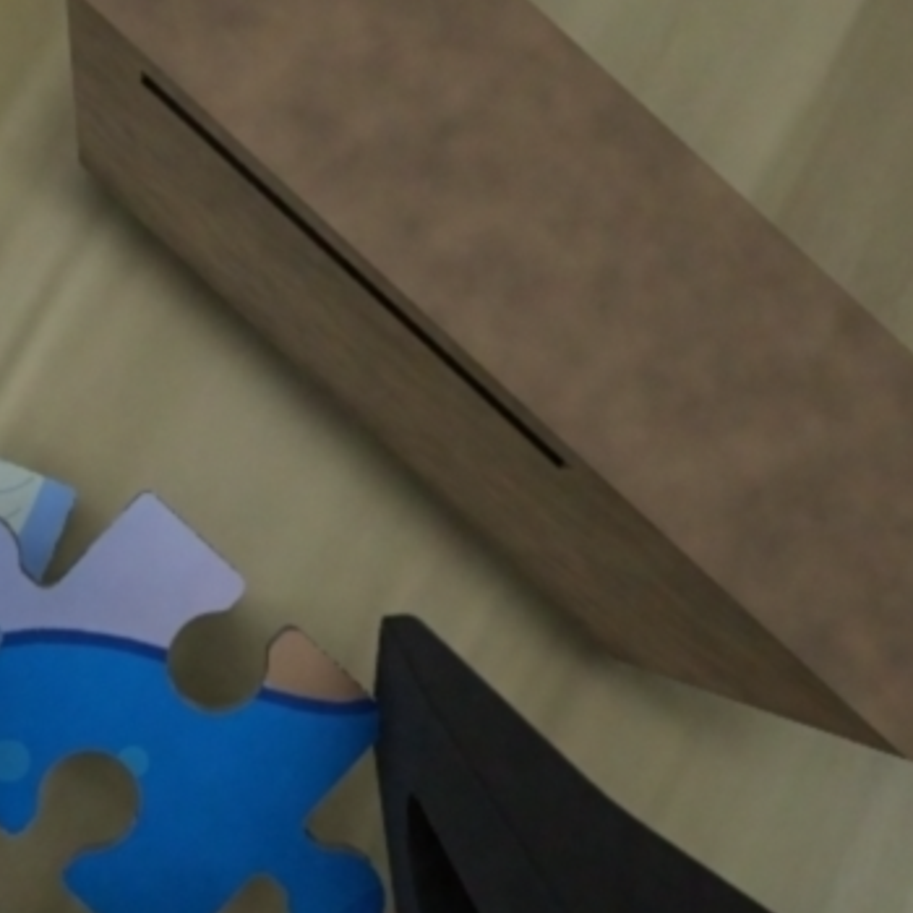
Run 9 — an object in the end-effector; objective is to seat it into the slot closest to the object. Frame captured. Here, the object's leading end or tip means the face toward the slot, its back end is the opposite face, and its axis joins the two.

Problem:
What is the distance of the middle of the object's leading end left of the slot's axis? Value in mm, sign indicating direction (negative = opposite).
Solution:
-14.5
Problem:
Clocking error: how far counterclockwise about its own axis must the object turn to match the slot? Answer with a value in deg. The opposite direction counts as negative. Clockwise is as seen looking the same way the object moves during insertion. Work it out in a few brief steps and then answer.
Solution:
Across its leading end, its midline runs from [146, 487] to [393, 715]
Matched to the slot, that would run from [146, 486] to [394, 717]
So it's rolled about 2° clockwise
So: 2
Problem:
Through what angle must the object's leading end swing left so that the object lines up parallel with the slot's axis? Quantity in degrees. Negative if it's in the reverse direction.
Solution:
1
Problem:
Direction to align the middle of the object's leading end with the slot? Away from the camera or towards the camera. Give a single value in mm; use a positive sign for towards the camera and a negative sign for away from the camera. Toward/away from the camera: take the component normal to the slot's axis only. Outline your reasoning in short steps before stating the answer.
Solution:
Leading end at [270, 601], slot at [352, 271]
Gap along the axis ≈ 27.8 mm
Pushed straight in, it lands at [473, 374]
Its miss has a component of 2.5 px towards the camera
Scale that way ≈ 2.79 px/mm
Offset = 2.5 / 2.79 = 0.9 mm
So: -0.9
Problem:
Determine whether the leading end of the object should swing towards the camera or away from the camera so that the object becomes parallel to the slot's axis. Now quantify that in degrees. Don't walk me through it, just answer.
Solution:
away, 5 degrees
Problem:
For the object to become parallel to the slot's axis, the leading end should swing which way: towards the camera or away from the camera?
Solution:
away
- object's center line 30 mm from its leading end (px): [39, 852]
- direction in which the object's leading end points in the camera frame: [0.68, -0.73, 0.03]
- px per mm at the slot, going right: 10.7
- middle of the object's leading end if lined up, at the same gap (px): [150, 491]
